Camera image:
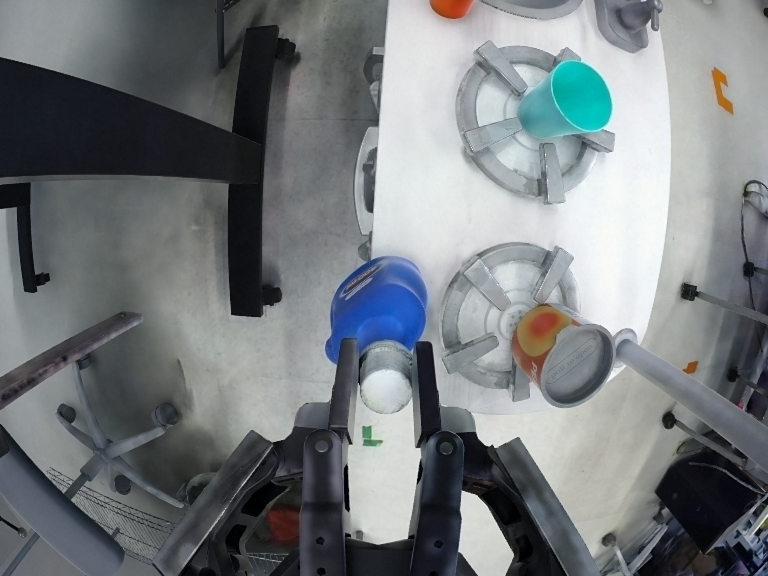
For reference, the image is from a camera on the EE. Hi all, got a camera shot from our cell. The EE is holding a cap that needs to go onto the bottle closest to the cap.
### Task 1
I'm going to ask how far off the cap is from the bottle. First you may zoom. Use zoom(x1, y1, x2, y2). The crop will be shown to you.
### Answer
zoom(320, 320, 430, 430)
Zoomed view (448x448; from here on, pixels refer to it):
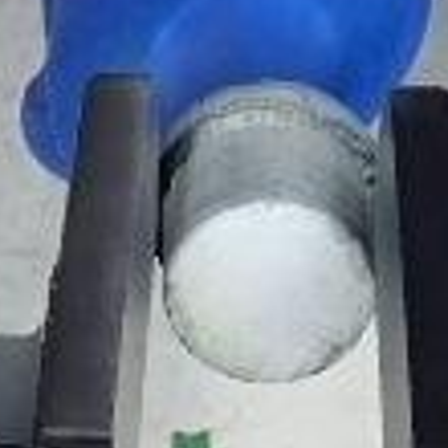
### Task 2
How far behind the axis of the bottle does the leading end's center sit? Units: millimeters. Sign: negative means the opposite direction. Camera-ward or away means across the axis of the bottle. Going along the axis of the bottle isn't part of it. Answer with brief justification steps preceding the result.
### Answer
Leading end at [267, 188], bottle at [222, 114]
Gap along the axis ≈ 20.5 mm
Pushed straight on, it lands at [263, 110]
Its miss has a component of 3.5 px toward the viewer
Scale that way ≈ 7.46 px/mm
Offset = 3.5 / 7.46 = 0.5 mm
Answer: -0.5
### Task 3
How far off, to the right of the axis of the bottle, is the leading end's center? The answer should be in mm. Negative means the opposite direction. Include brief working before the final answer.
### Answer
Leading end at [267, 188], bottle at [222, 114]
Gap along the axis ≈ 20.5 mm
Pushed straight on, it lands at [263, 110]
Its miss has a component of 41.1 px to the right
Scale that way ≈ 8.24 px/mm
Offset = 41.1 / 8.24 = 5.0 mm
Answer: +5.0
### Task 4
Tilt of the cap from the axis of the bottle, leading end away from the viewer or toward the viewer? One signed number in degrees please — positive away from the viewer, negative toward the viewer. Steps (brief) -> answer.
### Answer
If it were straight, the cap would be seen about 28° from end-on
It's seen about 24° from end-on
Its rear end leans 28 - 24 = 4° toward the viewer, so its leading end points away from the viewer
Answer: +4
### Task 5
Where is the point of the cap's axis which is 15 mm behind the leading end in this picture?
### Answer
[268, 250]
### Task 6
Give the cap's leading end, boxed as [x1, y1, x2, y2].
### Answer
[149, 78, 385, 291]
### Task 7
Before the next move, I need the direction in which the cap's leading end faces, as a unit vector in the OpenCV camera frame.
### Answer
[0.00, -0.18, 0.98]
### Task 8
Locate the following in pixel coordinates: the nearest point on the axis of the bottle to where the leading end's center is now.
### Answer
[221, 193]
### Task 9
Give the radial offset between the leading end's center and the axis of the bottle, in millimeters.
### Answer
5.0
